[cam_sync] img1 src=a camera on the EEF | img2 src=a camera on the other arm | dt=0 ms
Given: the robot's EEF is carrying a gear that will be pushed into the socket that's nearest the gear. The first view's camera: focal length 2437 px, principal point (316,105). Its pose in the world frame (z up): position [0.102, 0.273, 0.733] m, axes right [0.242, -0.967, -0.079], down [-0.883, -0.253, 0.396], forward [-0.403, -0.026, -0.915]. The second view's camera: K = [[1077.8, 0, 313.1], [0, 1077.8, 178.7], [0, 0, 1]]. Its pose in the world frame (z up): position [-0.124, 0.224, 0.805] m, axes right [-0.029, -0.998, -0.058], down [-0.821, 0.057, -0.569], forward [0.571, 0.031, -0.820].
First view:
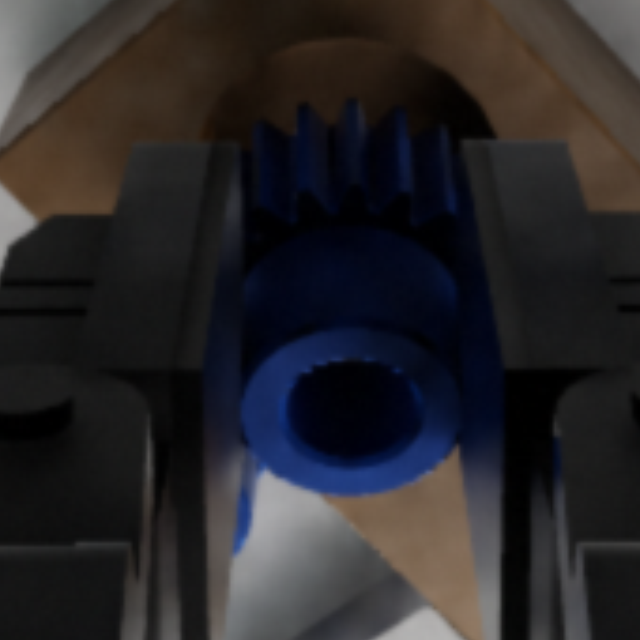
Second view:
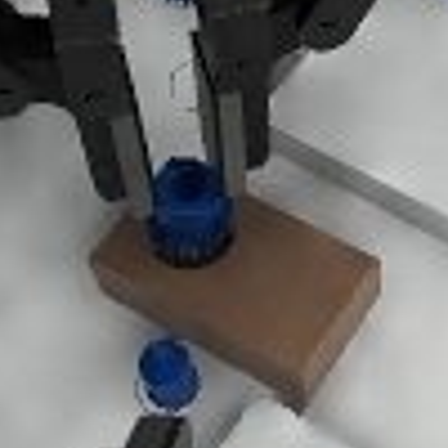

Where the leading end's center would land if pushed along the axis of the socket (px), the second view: (192,232)
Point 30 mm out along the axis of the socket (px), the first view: (316,387)
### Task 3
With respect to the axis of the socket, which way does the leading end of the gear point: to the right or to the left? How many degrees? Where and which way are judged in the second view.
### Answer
5 degrees left
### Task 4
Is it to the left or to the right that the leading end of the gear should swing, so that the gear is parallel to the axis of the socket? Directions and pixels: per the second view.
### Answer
Right
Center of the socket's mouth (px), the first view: (348,184)
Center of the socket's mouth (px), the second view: (191,230)
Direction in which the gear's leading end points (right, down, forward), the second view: [-0.08, 0.44, 0.90]
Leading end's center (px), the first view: (345,225)
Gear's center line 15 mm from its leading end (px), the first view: (349,359)
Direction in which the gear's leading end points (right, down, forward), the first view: [-0.01, -0.56, 0.83]
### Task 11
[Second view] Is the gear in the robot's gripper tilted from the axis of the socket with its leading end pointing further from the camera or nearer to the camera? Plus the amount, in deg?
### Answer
11 degrees further
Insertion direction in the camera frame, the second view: [0.06, 0.57, 0.82]
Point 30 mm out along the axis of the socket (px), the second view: (172,163)
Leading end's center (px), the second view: (188,220)
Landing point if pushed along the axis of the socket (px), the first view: (351,190)
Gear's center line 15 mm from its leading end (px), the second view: (187,195)
